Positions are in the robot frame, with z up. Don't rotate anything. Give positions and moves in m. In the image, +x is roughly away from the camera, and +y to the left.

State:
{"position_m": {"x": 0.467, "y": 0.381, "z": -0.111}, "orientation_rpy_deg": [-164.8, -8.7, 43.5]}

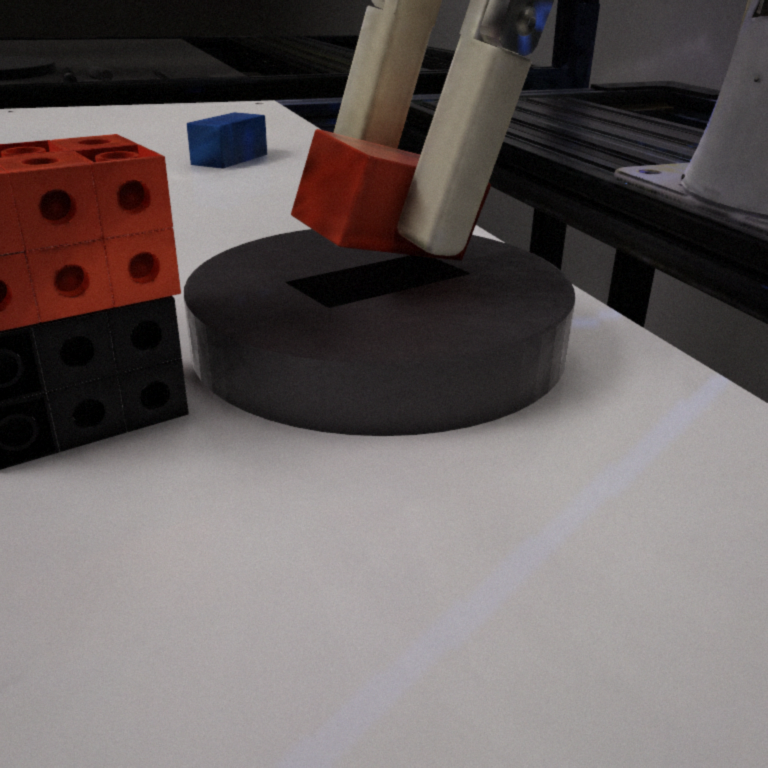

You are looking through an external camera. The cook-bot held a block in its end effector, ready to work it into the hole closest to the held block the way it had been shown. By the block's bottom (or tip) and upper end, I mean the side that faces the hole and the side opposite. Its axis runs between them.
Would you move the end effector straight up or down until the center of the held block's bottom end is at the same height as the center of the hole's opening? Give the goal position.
{"x": 0.467, "y": 0.381, "z": -0.125}
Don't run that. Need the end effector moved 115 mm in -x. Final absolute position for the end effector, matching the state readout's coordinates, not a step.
{"x": 0.352, "y": 0.381, "z": -0.111}
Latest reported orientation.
[-164.8, -8.7, 43.5]
